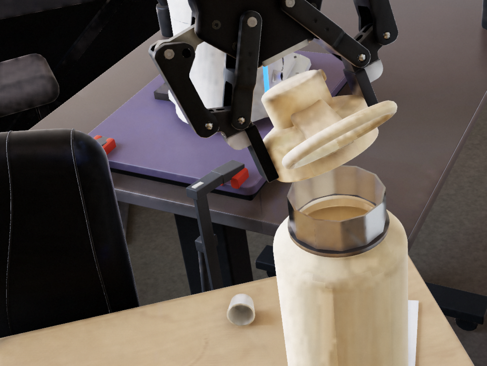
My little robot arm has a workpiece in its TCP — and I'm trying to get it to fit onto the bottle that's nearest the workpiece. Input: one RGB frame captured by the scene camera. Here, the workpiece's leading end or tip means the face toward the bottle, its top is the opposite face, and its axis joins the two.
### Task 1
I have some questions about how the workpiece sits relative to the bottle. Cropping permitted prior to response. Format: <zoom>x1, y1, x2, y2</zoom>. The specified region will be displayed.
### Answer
<zoom>230, 50, 450, 270</zoom>
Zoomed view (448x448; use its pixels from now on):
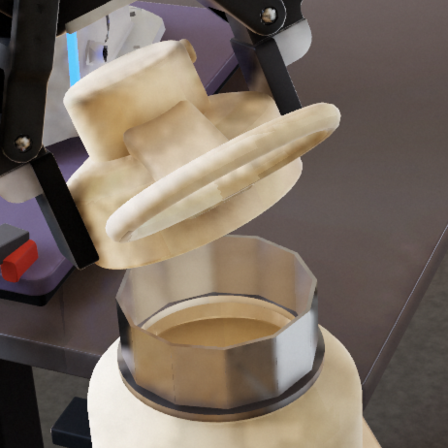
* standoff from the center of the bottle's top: 30.3 mm
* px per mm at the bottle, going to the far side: 1.8
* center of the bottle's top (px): (215, 289)

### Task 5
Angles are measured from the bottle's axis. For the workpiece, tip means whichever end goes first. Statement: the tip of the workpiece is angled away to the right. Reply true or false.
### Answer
true
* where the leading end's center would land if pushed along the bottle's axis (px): (202, 292)
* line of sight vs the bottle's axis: 55°
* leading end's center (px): (196, 212)

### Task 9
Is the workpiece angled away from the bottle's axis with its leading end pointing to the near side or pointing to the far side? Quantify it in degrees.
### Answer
near side, 15°
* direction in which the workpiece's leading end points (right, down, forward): [0.44, 0.86, 0.26]
